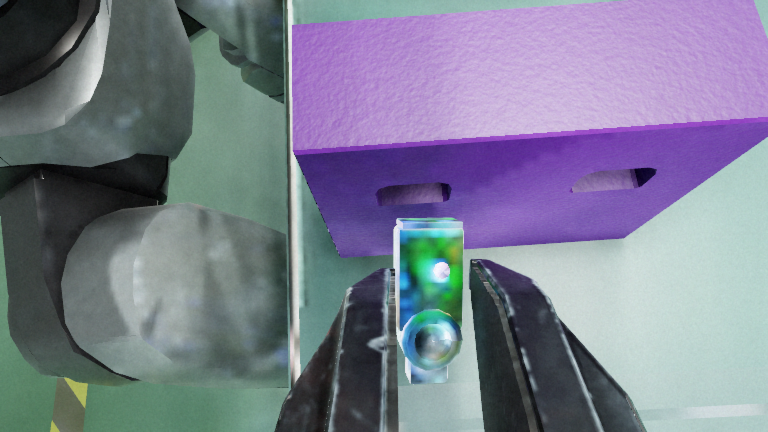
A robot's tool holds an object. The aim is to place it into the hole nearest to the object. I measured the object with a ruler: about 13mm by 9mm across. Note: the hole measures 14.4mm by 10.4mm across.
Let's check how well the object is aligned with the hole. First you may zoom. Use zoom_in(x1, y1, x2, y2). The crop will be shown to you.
zoom_in(270, 82, 620, 432)
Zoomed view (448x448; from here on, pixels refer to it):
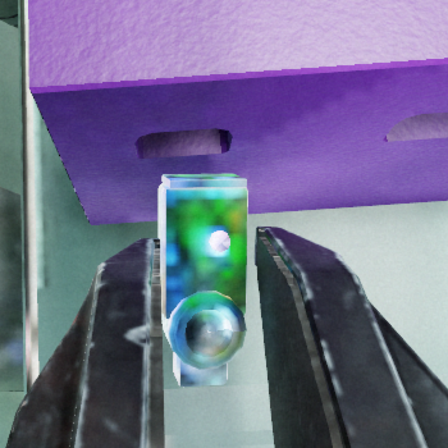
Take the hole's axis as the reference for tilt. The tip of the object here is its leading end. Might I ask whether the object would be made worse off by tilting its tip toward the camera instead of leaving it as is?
Yes
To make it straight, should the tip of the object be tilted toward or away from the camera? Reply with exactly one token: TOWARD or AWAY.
AWAY
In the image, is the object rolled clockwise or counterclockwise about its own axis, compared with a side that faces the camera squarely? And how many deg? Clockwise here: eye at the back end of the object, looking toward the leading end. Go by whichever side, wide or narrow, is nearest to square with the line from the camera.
12° clockwise
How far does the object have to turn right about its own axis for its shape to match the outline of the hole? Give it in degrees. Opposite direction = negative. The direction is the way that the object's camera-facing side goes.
-8
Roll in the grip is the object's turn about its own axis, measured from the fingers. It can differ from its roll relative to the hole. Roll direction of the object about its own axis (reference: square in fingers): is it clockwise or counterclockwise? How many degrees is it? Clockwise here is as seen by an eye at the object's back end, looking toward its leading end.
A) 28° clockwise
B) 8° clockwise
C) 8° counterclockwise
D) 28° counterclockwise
B
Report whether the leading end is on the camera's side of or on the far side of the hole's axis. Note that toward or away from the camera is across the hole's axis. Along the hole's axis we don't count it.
Far side
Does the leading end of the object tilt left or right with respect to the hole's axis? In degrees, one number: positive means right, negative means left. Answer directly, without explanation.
+5
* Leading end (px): (203, 176)
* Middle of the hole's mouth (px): (183, 143)
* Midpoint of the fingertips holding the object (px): (204, 240)
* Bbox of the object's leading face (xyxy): [159, 173, 250, 179]
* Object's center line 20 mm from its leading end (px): (202, 303)
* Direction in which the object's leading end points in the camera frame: [0.00, -1.00, -0.10]
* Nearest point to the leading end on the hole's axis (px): (185, 169)
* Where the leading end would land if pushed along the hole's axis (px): (200, 151)
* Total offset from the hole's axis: 4.8 mm
